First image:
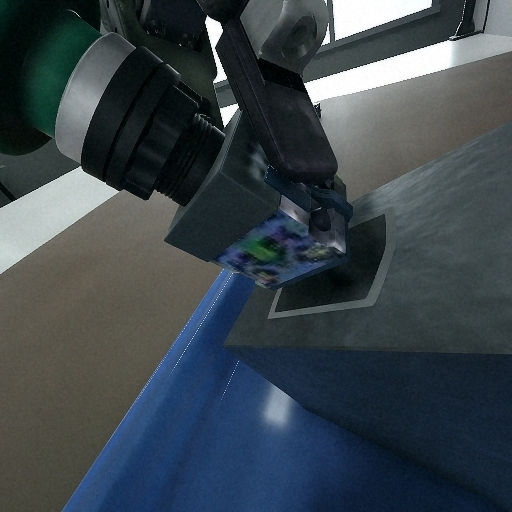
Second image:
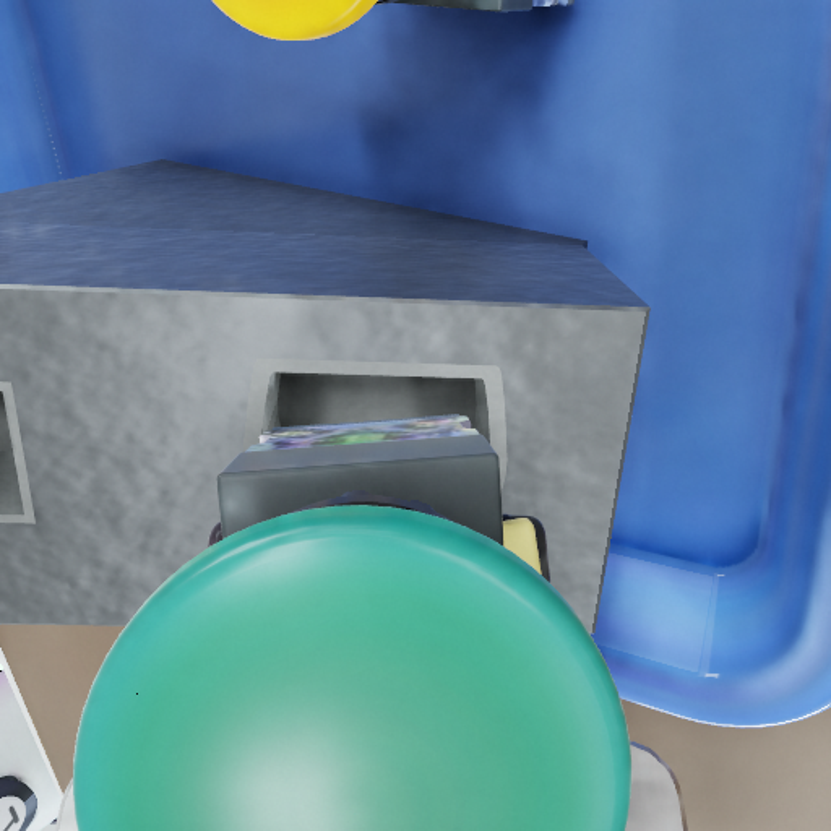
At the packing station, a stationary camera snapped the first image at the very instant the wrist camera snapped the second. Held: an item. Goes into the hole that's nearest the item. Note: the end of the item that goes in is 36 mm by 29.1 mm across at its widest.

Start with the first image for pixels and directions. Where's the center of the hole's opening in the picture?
[326, 265]

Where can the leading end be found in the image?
[308, 240]

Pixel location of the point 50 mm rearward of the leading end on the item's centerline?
[160, 143]

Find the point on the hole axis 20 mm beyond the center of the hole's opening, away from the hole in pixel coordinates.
[286, 224]

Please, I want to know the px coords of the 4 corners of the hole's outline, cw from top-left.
[300, 248], [392, 210], [375, 297], [269, 313]

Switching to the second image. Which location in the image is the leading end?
[373, 505]

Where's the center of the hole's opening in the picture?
[375, 464]

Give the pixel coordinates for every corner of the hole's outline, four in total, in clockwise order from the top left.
[256, 371], [498, 379], [482, 548], [262, 543]

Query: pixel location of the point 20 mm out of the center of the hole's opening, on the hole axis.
[374, 525]

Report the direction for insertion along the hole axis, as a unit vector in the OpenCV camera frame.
[-0.03, -0.40, 0.91]

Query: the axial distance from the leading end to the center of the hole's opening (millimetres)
10.5 mm

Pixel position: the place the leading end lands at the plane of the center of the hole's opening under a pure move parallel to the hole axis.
[374, 474]

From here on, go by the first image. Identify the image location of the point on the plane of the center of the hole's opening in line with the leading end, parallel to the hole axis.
[328, 261]

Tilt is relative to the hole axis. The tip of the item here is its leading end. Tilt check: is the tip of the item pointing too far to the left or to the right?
right

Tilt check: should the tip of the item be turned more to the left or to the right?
left

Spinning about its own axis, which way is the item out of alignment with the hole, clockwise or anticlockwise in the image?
It's out anticlockwise.

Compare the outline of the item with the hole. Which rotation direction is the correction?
Clockwise

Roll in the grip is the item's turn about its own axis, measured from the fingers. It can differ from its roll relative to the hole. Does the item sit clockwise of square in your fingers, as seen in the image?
No

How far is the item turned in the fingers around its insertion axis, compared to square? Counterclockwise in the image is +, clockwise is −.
4°

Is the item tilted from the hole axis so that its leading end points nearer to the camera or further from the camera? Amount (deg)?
further, 12°

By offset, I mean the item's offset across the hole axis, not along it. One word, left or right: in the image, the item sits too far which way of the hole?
right

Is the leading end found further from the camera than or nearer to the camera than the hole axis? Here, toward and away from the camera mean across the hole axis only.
further

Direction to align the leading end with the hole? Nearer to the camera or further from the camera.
nearer
